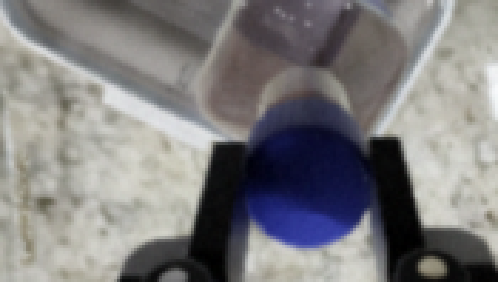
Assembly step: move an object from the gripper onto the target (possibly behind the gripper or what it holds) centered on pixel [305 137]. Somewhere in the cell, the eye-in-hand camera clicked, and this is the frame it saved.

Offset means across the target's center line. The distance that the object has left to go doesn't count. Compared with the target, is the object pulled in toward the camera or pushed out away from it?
Pushed out

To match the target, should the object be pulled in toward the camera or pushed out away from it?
Pulled in
